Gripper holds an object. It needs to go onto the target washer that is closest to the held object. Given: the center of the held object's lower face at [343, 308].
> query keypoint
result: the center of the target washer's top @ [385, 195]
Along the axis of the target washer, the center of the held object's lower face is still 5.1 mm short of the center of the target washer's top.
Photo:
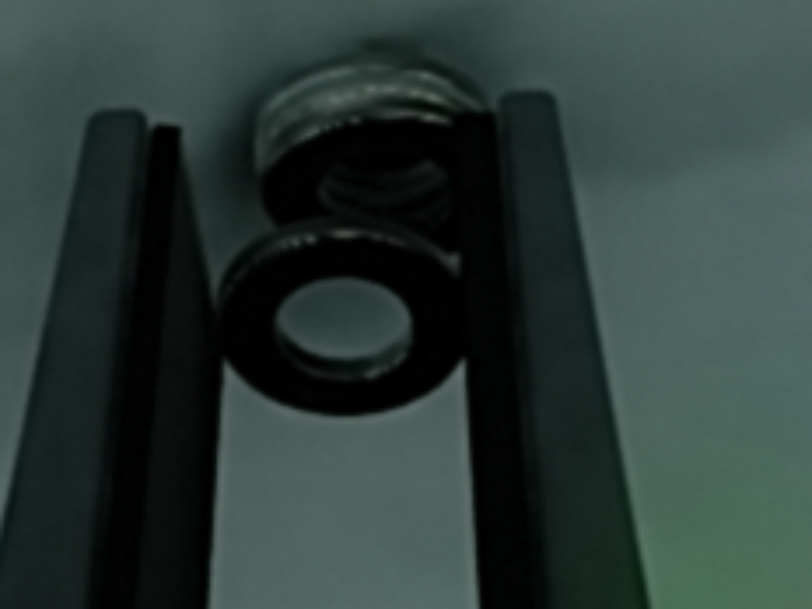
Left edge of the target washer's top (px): [257, 194]
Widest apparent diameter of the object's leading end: 255 px
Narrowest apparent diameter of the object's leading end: 184 px
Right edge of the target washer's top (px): [514, 197]
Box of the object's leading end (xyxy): [216, 213, 471, 397]
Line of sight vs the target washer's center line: 55°
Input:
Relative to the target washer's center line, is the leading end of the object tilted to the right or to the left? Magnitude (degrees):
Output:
0°
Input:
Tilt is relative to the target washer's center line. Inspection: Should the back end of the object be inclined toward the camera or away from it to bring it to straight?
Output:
The back end should be inclined 10° away from the camera.
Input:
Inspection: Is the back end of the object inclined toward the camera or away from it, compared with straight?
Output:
The back end is inclined 10° toward the camera.
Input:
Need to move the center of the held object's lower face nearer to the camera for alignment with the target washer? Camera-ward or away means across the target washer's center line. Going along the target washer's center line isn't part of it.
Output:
Yes
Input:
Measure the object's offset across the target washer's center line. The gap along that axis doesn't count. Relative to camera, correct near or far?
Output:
Near
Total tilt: 10°
